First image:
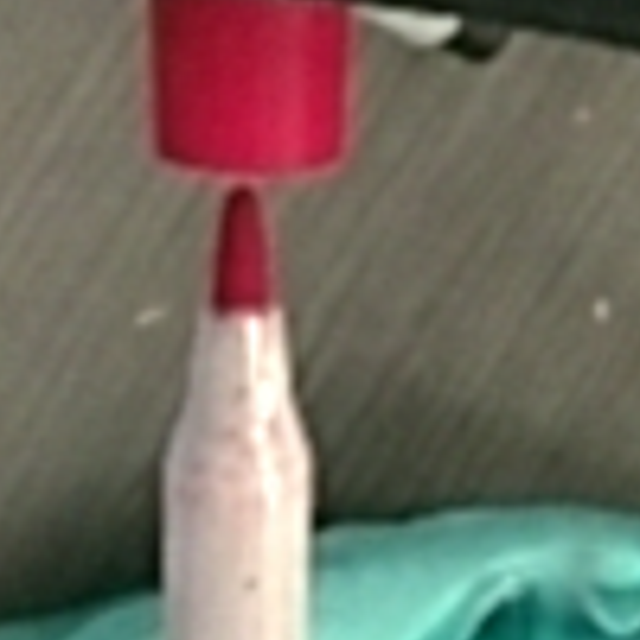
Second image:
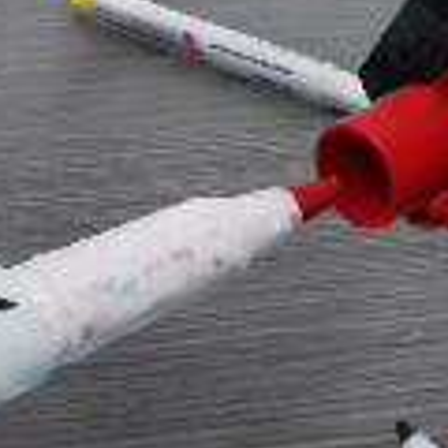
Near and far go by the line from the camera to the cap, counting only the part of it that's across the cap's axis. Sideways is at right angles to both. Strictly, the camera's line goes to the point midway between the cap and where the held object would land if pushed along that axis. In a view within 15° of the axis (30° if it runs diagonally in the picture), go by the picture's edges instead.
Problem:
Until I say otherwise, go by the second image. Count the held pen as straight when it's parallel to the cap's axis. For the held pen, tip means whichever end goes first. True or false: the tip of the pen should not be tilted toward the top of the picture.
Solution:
False
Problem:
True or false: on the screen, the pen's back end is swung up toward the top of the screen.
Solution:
True
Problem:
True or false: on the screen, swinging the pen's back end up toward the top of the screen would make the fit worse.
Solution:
True
